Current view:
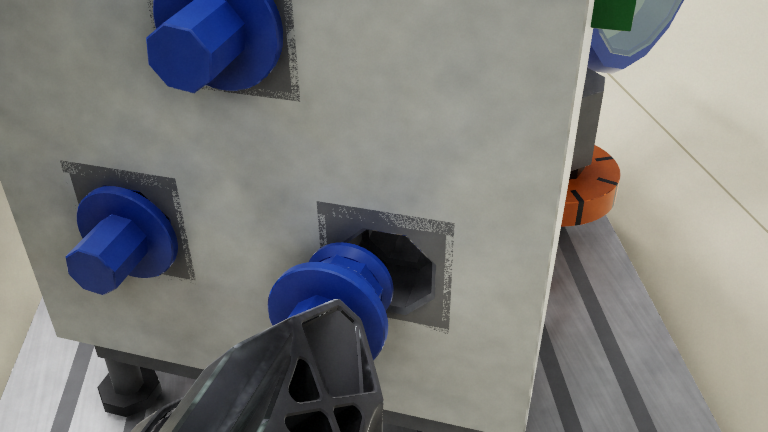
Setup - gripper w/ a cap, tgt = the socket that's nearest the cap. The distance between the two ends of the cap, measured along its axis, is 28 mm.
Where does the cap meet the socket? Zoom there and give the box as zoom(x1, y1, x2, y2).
zoom(220, 160, 480, 420)
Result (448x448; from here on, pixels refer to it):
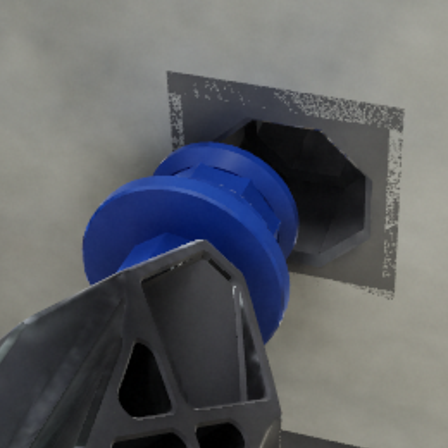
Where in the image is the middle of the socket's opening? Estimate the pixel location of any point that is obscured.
(284, 194)
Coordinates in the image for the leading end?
(229, 201)
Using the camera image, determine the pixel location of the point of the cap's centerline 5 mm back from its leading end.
(214, 224)
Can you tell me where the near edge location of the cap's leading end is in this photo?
(254, 146)
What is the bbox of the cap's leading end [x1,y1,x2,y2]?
[160, 136, 300, 262]
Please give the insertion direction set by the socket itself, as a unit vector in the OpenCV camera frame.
[0.28, -0.56, 0.78]
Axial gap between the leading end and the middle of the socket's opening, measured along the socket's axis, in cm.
0.25 cm
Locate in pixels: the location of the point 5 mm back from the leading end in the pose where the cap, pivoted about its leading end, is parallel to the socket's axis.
(215, 228)
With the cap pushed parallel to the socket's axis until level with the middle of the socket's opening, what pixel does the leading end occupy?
(236, 187)
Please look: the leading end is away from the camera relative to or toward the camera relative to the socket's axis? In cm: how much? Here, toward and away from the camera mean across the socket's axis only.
away, 0.23 cm
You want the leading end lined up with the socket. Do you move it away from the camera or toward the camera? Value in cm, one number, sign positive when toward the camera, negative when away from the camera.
0.23
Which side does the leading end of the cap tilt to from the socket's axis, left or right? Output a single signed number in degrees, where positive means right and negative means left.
4
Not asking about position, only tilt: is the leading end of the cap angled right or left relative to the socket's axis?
right
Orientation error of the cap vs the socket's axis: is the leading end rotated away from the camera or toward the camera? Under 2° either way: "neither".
away
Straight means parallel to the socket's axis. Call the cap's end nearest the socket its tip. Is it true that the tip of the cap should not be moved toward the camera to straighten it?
No
